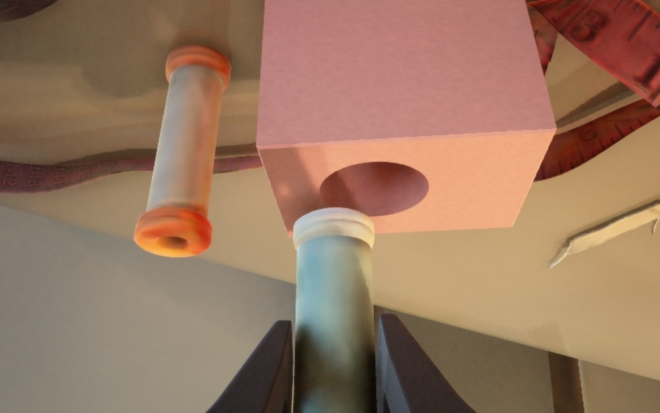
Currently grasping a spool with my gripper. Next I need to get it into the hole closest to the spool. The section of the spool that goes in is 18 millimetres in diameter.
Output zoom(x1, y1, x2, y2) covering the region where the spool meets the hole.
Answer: zoom(140, 33, 520, 413)
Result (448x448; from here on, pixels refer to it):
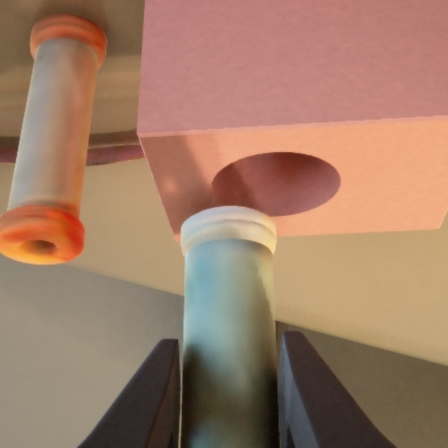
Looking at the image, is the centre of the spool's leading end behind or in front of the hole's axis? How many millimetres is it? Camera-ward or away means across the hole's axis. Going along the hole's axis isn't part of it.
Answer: Behind, 9.1 mm
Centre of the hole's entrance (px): (275, 187)
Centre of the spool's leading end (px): (228, 225)
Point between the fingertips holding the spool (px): (229, 363)
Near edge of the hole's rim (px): (276, 151)
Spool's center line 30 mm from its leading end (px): (229, 383)
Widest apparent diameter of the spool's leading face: 94 px
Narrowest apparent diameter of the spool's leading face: 42 px
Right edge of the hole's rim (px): (340, 184)
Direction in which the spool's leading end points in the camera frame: [0.00, -0.88, 0.47]
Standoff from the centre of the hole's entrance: 2.8 mm
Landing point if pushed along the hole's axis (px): (228, 212)
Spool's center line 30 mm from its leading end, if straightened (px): (230, 383)
